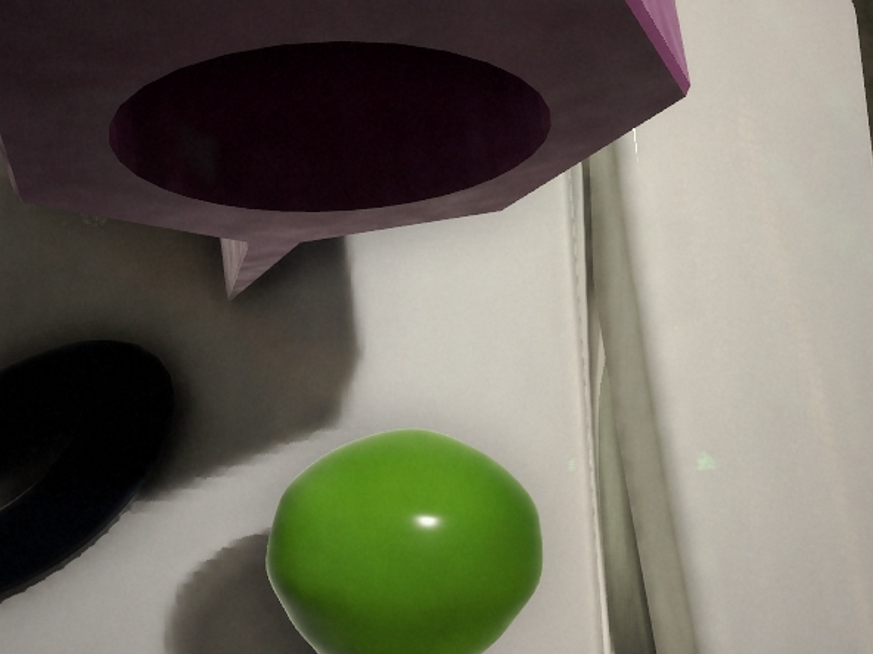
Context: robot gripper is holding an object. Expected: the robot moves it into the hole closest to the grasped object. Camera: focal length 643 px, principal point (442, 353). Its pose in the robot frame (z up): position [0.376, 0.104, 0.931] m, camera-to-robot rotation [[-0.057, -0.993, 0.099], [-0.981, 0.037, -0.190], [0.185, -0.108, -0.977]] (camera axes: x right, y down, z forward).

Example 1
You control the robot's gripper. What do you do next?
Swing the object's tail end 14.4 deg right, pivoting on its leading end. Shift the object 2.2 mm left and 12.5 mm closer to the camera. Then slide it straight in.
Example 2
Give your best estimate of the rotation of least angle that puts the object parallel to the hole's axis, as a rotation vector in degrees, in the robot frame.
[0, 3, 14]
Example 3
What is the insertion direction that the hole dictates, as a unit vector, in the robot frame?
[1.00, 0.09, 0.00]
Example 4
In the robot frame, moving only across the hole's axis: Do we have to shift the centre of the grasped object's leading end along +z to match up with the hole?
yes
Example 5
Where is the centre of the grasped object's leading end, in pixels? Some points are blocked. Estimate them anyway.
(422, 428)
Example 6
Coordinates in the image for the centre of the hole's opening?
(349, 150)
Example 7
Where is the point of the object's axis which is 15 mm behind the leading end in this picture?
(400, 634)
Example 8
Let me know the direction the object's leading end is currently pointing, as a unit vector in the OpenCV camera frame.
[0.10, -0.99, 0.08]
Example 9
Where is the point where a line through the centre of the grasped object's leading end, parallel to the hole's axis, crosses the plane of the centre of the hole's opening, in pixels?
(391, 212)
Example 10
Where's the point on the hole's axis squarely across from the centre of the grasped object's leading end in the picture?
(389, 440)
